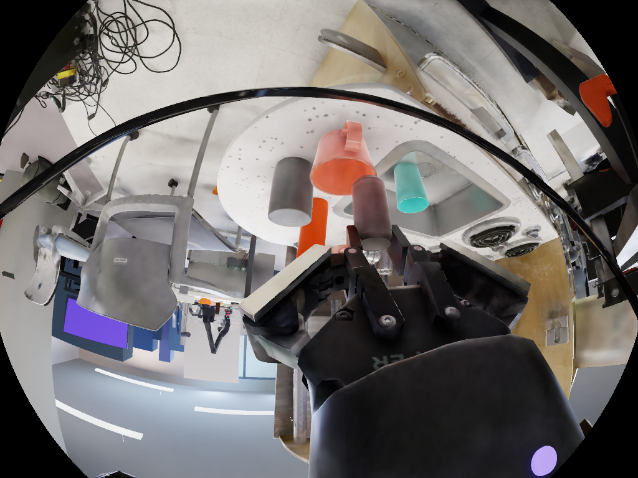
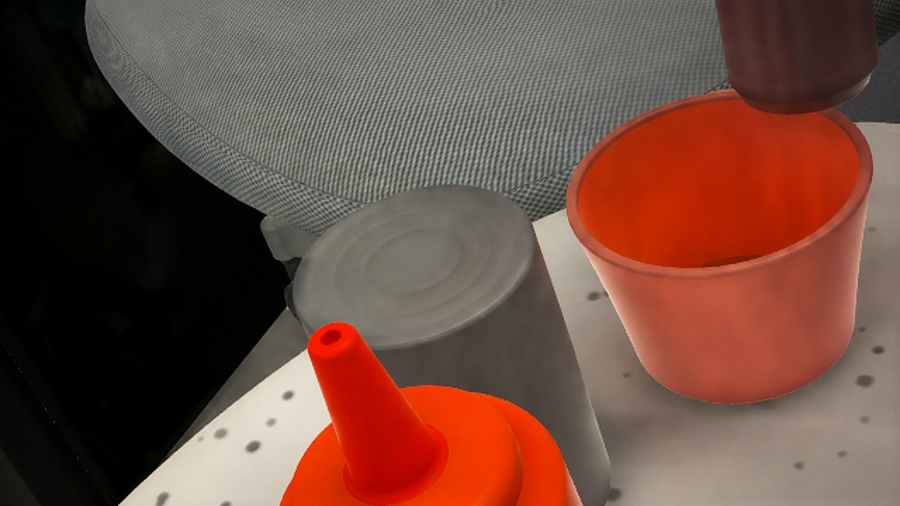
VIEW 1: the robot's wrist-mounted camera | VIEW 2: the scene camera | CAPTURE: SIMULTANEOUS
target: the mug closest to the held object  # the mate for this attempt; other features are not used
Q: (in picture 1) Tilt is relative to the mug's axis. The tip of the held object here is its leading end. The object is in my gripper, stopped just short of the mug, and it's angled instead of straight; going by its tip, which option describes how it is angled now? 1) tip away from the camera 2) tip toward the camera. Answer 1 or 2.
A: 1

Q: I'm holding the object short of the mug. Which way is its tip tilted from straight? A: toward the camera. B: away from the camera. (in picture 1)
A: B

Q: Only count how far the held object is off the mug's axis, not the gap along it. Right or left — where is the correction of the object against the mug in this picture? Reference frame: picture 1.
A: Left

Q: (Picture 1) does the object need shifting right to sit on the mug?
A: no

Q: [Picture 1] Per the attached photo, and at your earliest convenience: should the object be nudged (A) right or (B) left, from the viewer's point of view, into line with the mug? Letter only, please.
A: B

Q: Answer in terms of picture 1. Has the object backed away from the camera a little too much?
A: No

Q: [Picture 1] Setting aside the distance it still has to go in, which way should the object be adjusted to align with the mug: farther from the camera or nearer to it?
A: Farther
